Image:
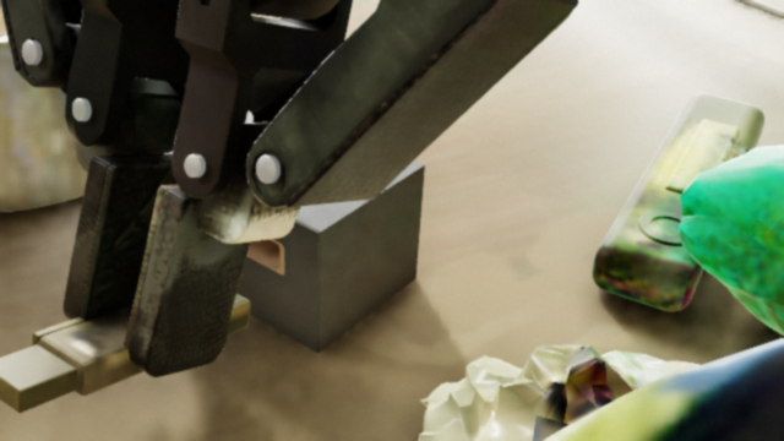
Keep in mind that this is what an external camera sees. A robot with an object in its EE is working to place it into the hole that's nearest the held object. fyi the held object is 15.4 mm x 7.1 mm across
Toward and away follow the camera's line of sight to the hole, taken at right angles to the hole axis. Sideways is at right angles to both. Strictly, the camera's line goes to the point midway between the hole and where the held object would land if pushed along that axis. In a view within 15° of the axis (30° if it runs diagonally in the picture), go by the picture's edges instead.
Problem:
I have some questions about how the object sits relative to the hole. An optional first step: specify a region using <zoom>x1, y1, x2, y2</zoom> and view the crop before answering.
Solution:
<zoom>0, 11, 430, 441</zoom>
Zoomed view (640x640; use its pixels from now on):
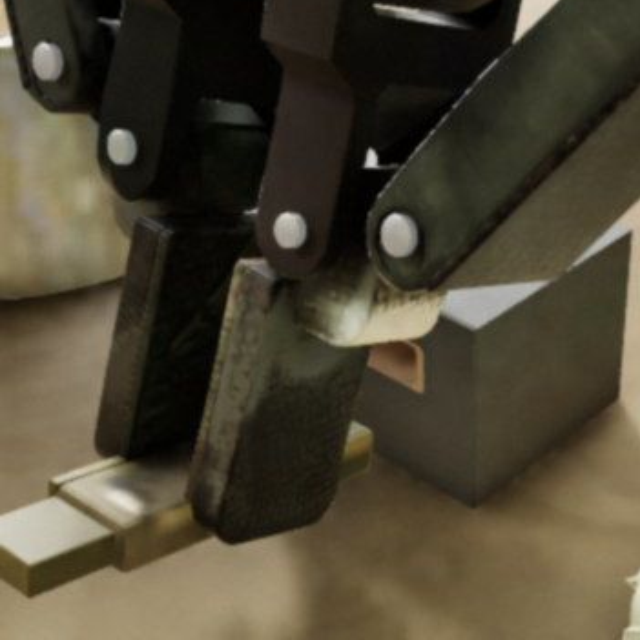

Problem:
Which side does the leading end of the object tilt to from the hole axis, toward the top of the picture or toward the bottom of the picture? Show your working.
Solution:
Leading end at (337, 431)
50 mm back along its center line: (42, 543)
If it were straight, that would be at (48, 618)
The difference has a component of 67.2 px toward the top of the picture
At about 8.13 px/mm, that's 67.2 / 8.13 = 8.3 mm
Its tail end leans asin(8.3 / 50) = 10° that way, so its leading end points toward the bottom of the picture
So: down

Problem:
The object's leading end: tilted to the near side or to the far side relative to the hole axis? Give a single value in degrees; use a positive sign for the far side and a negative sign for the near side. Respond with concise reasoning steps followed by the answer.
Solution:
If it were straight, the object would be seen about 58° from end-on
It's seen about 49° from end-on
Its tail end leans 58 - 49 = 9° to the near side, so its leading end points to the far side
So: 9

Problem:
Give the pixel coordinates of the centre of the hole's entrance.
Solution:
(378, 347)

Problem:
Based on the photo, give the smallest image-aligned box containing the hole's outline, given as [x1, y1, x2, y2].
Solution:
[340, 308, 417, 388]

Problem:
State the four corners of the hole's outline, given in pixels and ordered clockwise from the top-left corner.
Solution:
(340, 308), (416, 347), (417, 388), (342, 348)

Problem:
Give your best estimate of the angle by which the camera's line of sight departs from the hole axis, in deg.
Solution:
55

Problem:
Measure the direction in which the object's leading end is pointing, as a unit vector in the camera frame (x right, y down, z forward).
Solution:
[0.58, -0.21, 0.79]

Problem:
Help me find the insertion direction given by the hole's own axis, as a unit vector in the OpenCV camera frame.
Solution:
[0.60, -0.41, 0.68]

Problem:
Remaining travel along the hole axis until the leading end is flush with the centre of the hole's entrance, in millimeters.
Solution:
14.2 mm

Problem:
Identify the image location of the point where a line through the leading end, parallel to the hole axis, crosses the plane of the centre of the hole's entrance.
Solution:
(402, 388)

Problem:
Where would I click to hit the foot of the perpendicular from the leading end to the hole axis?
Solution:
(311, 388)
